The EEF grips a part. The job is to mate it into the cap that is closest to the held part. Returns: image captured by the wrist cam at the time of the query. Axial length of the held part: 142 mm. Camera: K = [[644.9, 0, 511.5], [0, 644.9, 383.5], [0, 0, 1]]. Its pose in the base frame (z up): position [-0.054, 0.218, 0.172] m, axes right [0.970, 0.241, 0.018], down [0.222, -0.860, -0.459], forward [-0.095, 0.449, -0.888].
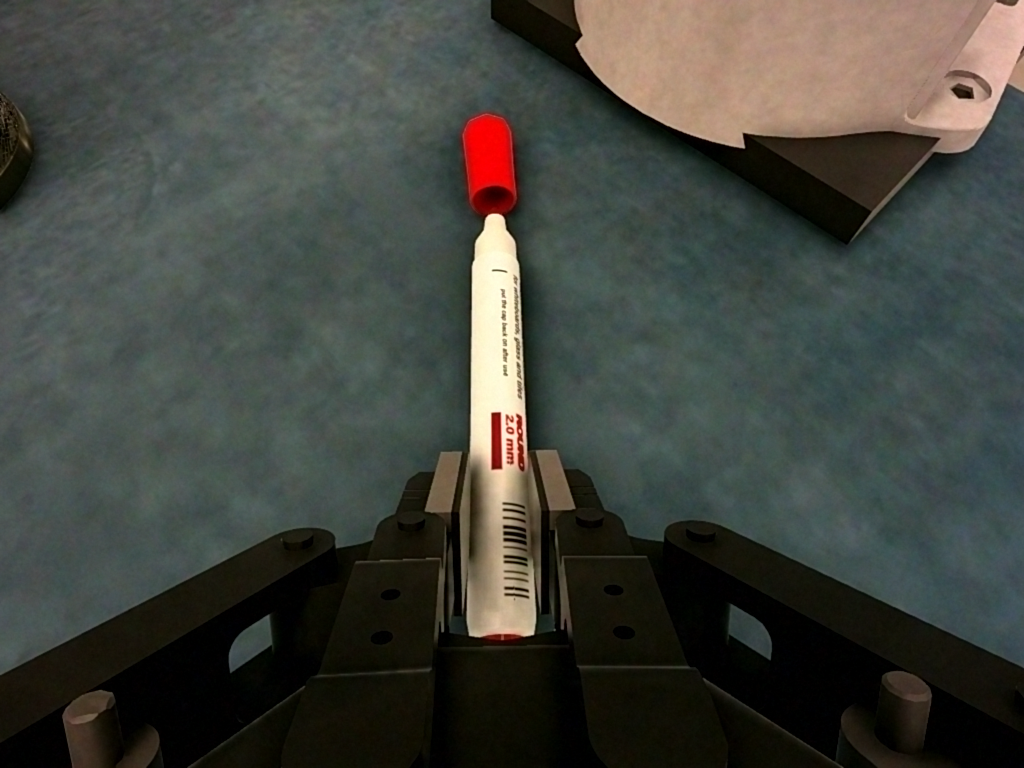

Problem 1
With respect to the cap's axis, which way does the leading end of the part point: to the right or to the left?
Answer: Right
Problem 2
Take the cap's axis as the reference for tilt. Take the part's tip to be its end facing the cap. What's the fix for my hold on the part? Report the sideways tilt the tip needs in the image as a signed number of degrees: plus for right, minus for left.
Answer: -3.2°
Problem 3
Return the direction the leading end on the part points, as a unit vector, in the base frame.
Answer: [-0.26, 0.96, -0.09]
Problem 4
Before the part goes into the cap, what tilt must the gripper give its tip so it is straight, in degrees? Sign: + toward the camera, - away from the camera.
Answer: +5.4°
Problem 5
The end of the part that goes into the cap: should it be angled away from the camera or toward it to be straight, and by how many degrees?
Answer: Toward the camera, 5.4°
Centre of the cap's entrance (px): [493, 200]
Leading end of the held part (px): [494, 208]
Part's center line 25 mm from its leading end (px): [495, 264]
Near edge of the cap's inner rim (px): [492, 186]
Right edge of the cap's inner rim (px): [513, 198]
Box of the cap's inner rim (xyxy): [473, 186, 513, 214]
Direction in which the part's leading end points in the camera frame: [-0.03, -0.84, 0.54]
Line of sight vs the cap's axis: 47.0°
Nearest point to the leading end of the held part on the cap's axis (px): [494, 208]
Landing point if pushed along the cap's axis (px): [493, 200]
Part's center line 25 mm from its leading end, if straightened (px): [500, 269]
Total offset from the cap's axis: 0.3 mm
